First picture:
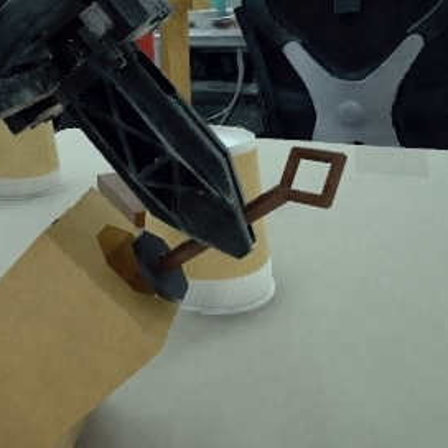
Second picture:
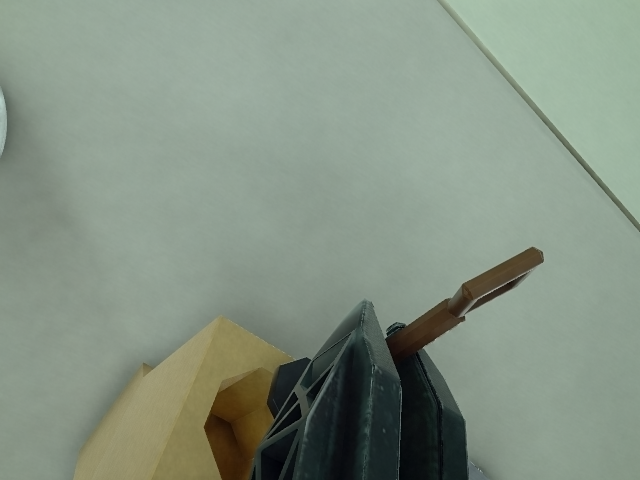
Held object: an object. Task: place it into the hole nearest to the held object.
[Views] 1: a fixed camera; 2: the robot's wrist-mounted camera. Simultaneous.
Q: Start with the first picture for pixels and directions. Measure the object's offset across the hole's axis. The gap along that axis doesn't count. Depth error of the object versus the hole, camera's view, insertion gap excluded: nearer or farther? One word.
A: nearer

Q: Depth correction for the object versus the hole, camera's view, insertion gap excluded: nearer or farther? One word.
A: farther
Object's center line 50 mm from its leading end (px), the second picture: (460, 306)

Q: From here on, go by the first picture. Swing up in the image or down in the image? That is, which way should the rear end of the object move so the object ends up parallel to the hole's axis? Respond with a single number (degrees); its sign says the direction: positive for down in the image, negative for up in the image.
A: -10.6

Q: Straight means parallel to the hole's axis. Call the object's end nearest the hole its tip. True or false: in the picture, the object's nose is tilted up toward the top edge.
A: True
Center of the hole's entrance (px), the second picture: (263, 430)
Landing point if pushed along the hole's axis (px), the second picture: (292, 416)
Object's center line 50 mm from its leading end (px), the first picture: (287, 190)
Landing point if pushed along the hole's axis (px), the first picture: (142, 281)
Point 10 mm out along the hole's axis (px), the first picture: (151, 241)

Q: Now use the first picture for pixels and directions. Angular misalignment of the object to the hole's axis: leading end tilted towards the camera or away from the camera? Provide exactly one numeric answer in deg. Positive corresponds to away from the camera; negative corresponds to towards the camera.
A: -0.5

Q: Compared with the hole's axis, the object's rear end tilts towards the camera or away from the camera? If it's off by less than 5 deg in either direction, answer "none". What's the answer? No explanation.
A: none
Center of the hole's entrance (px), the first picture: (132, 259)
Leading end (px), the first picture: (157, 268)
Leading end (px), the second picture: (308, 408)
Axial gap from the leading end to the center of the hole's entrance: 7.6 mm

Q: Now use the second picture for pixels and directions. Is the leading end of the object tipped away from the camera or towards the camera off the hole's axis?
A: Towards

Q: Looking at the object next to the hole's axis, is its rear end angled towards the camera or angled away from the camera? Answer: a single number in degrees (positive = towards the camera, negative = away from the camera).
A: -8.1
